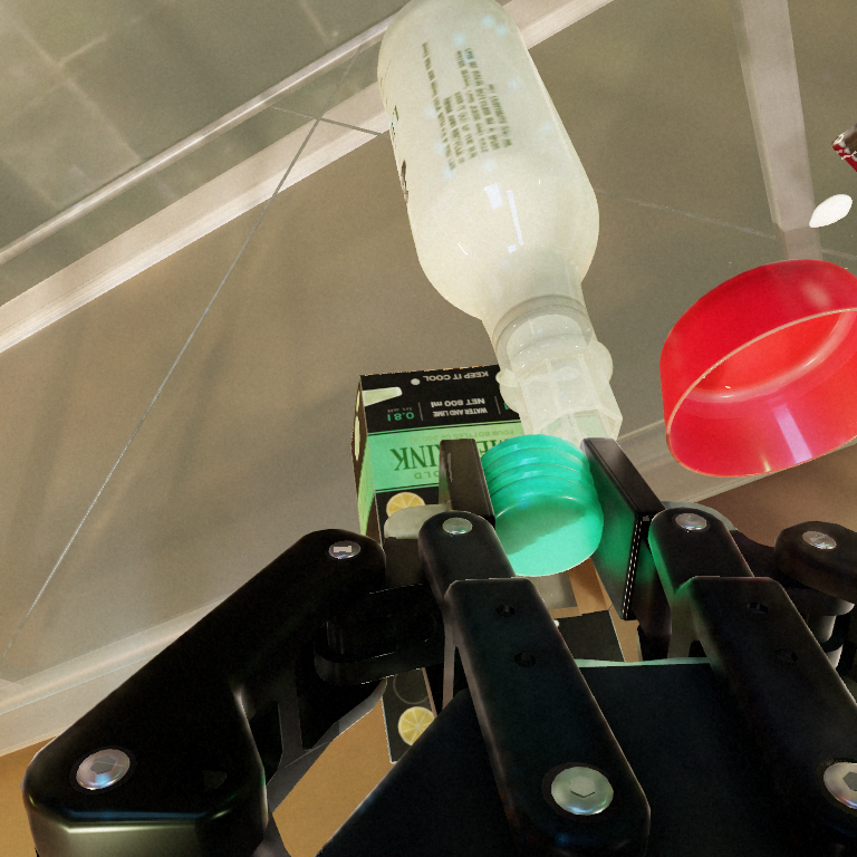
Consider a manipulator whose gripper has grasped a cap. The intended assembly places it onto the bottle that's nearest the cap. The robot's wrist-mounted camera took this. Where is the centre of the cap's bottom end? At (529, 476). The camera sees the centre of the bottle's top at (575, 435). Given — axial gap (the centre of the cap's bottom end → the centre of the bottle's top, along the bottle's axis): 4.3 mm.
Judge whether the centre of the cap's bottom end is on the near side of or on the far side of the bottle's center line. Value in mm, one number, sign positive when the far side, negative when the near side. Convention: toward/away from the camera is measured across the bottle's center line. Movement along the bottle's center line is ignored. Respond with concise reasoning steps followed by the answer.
Leading end at (529, 476), bottle at (575, 435)
Gap along the axis ≈ 4.3 mm
Pushed straight on, it lands at (524, 459)
Its miss has a component of 8.8 px to the far side
Scale that way ≈ 2.65 px/mm
Offset = 8.8 / 2.65 = 3.3 mm
Answer: 3.3
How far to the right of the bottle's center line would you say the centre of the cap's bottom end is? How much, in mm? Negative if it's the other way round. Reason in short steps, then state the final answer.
Leading end at (529, 476), bottle at (575, 435)
Gap along the axis ≈ 4.3 mm
Pushed straight on, it lands at (524, 459)
Its miss has a component of 55.5 px left
Scale that way ≈ 4.75 px/mm
Offset = 55.5 / 4.75 = 11.7 mm
Answer: -11.7
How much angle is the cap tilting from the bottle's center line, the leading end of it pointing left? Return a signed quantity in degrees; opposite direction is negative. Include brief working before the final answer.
Leading end at (529, 476)
10 mm back along its center line: (536, 511)
If it were straight, that would be at (540, 516)
The difference has a component of 2.6 px left
At about 4.94 px/mm, that's 2.6 / 4.94 = 0.5 mm
Its tail end leans asin(0.5 / 10) = 3° that way, so its leading end points right
Answer: -3
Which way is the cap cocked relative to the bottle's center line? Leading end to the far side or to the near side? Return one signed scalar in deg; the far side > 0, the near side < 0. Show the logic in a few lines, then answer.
Leading end at (529, 476)
10 mm back along its center line: (536, 511)
If it were straight, that would be at (540, 516)
The difference has a component of 4.9 px to the near side
At about 2.48 px/mm, that's 4.9 / 2.48 = 2.0 mm
Its tail end leans asin(2.0 / 10) = 12° that way, so its leading end points to the far side
Answer: 12
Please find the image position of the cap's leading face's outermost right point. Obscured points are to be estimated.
(589, 461)
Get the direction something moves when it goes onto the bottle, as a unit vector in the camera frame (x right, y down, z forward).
[-0.15, -0.78, 0.61]
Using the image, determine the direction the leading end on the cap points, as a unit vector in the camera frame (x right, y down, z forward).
[-0.04, -0.67, 0.75]
